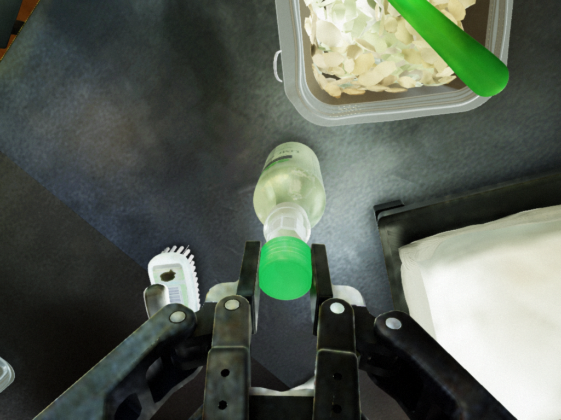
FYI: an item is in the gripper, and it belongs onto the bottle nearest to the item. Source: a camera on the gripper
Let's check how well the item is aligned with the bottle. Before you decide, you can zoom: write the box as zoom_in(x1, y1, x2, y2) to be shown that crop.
zoom_in(240, 180, 350, 290)
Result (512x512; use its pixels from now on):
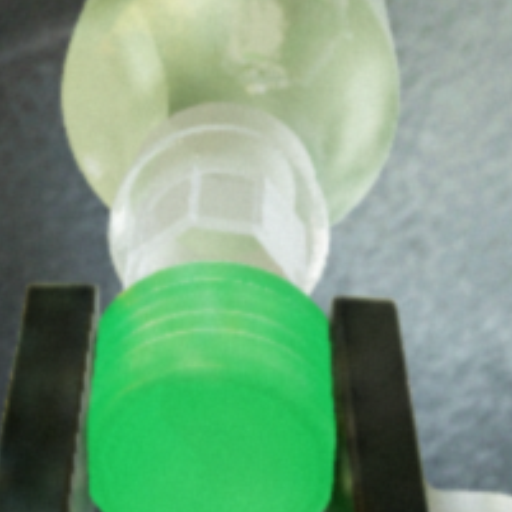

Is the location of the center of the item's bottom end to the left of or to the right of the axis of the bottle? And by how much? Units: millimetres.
1 mm right

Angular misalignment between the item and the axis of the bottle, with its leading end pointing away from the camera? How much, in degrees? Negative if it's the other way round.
-10

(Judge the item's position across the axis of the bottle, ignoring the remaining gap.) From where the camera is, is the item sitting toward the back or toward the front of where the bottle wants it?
back
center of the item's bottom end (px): (215, 352)
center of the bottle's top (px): (212, 300)
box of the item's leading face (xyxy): [94, 251, 337, 446]
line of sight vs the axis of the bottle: 26 degrees
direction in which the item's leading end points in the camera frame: [0.05, -0.50, 0.86]
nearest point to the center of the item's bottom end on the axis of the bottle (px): (210, 321)
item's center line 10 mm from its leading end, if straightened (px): (211, 400)
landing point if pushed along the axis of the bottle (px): (217, 331)
